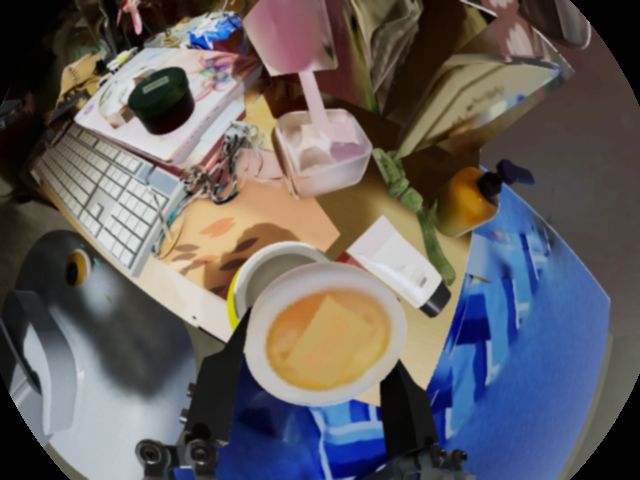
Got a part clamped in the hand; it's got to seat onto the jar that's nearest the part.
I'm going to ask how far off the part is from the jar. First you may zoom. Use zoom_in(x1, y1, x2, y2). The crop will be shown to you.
zoom_in(160, 160, 480, 480)
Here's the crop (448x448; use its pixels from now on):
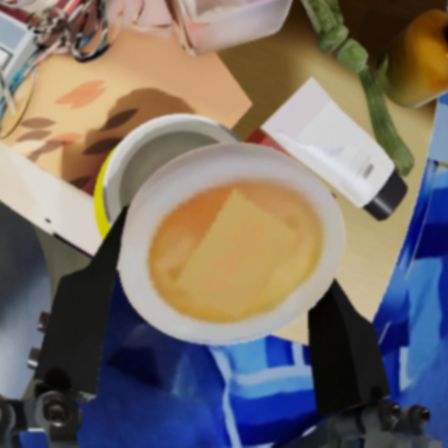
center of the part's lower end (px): [229, 242]
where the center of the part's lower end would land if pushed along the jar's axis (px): [224, 237]
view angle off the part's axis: 34°
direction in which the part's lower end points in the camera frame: [-0.18, -0.17, 0.97]
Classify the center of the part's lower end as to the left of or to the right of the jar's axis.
right
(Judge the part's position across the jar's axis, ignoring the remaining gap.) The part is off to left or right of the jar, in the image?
Right
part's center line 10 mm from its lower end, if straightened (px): [232, 246]
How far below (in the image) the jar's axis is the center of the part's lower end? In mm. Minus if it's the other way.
16.9
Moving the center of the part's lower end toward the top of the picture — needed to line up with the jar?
yes
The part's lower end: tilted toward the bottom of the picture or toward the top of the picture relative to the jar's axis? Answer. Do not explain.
up
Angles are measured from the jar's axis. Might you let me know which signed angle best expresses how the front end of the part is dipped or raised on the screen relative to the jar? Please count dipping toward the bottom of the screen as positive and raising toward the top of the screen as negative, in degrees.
-26°
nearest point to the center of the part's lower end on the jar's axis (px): [180, 191]
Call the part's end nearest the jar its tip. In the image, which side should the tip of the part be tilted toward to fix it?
Right
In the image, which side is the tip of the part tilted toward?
Left
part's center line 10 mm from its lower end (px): [235, 259]
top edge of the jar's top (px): [184, 113]
